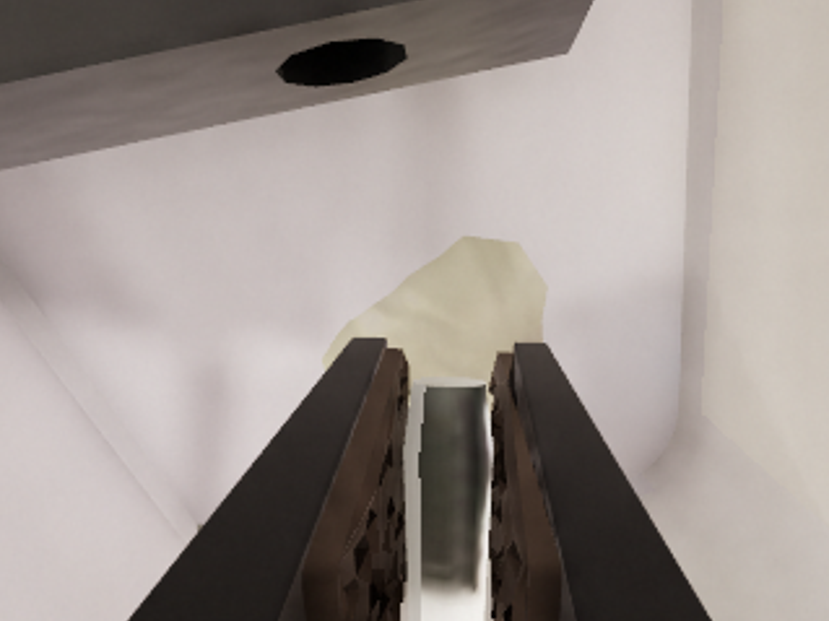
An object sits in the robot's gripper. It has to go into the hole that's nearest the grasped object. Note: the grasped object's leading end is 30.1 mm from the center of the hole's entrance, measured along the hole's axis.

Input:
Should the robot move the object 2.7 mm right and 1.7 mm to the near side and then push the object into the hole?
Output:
No. That move goes the wrong way. Swing the object's back end 14° right, pivoting on its leading end. Shift the object 2.7 mm left and 1.7 mm to the near side. Then guide it straight in.
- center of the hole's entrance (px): x=343, y=64
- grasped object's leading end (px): x=449, y=381
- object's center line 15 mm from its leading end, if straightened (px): x=480, y=510
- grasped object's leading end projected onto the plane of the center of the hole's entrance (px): x=373, y=65
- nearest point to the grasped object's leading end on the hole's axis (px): x=425, y=389
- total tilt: 14°
